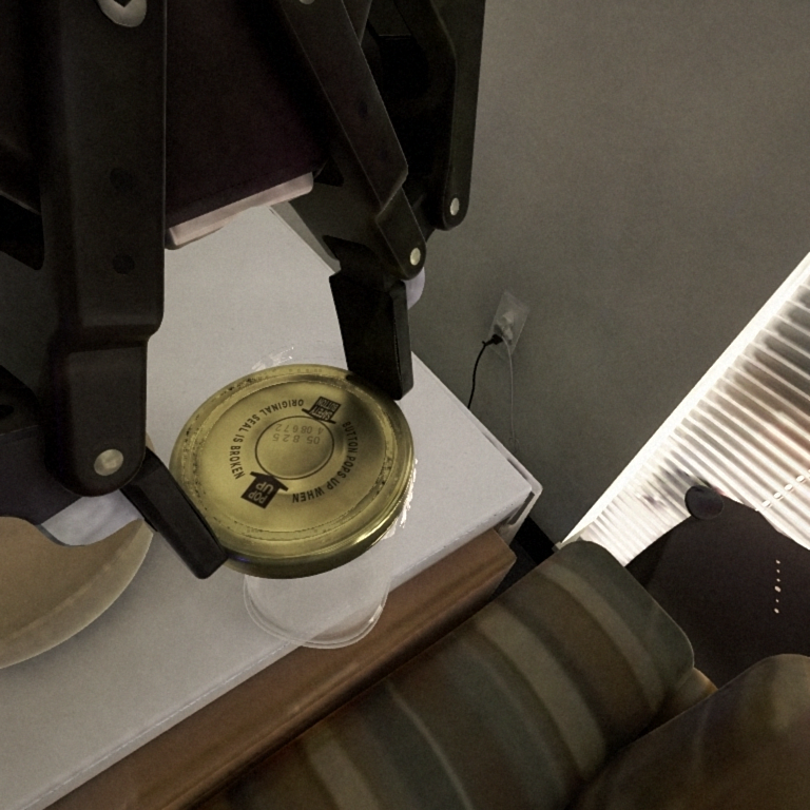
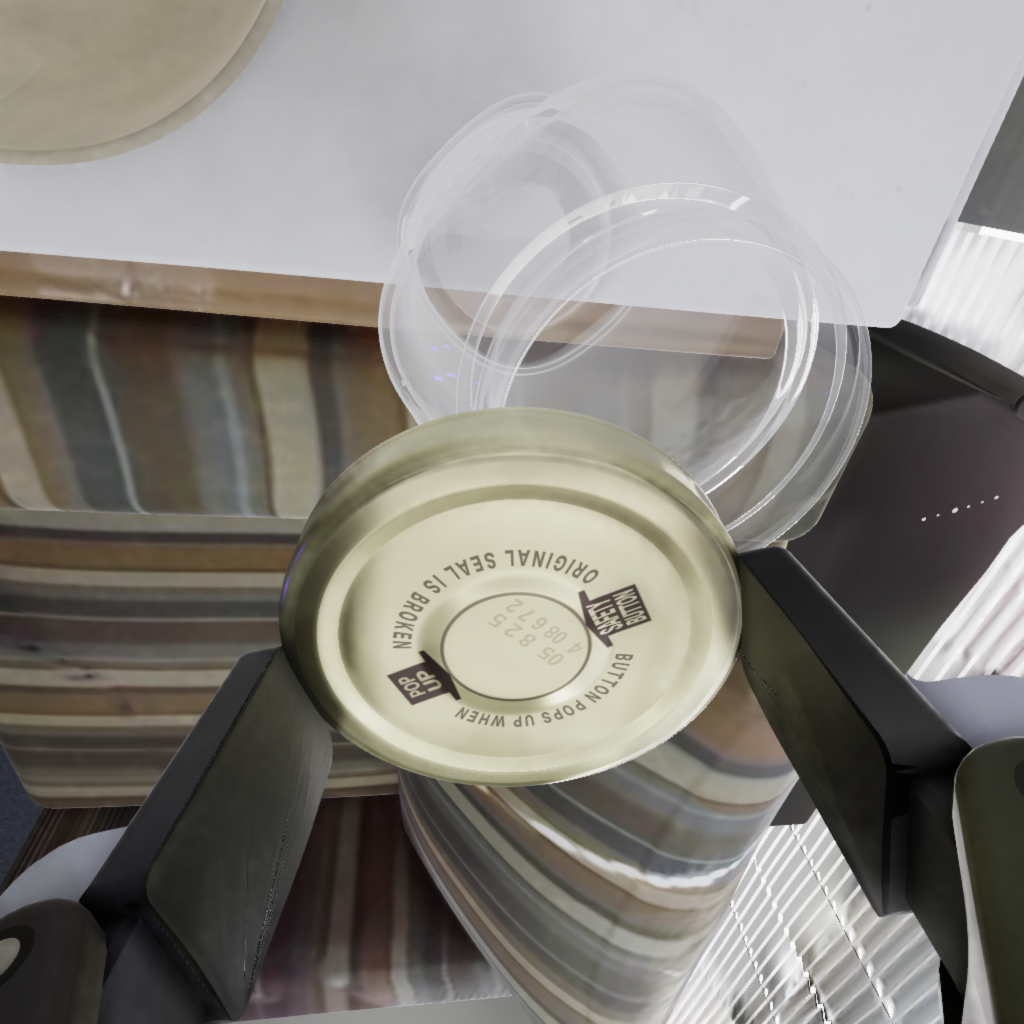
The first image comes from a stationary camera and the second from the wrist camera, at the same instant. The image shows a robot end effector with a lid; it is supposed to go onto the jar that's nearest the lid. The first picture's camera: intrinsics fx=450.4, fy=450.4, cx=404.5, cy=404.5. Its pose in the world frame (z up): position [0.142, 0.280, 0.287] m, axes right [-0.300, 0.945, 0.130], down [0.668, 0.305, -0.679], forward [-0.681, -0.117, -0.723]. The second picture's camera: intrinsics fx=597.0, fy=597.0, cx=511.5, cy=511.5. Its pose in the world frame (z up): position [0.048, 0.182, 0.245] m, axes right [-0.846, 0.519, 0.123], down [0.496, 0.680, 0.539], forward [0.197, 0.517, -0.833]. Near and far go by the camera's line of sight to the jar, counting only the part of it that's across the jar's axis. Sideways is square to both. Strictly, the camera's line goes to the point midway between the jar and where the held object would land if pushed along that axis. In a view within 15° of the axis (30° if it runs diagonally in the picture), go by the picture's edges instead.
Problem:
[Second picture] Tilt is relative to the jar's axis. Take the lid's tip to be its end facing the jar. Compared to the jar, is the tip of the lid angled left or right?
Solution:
Right.
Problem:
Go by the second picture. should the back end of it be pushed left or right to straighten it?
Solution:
right
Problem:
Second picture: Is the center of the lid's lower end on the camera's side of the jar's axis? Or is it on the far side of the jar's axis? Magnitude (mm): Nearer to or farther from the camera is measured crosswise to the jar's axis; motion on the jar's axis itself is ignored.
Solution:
far side, 13.8 mm
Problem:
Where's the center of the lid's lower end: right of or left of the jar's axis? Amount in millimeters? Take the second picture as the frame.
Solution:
left, 32.6 mm
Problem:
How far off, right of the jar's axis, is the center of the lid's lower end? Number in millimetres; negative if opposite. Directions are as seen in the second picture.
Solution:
-32.6
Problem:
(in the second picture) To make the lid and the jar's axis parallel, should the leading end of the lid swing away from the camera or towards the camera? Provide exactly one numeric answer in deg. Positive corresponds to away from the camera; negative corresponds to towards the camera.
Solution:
-2
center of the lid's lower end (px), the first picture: (299,464)
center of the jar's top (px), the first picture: (321,391)
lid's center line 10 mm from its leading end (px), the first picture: (295,445)
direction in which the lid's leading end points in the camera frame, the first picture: [-0.06, 0.65, 0.76]
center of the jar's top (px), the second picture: (680,437)
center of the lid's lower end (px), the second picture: (513,605)
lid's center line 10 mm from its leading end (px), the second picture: (516,652)
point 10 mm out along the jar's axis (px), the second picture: (707,471)
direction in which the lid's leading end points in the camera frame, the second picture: [-0.03, -0.54, 0.84]
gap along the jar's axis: 4.5 mm
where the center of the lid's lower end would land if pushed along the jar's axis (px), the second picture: (510,587)
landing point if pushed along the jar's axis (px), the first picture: (299,473)
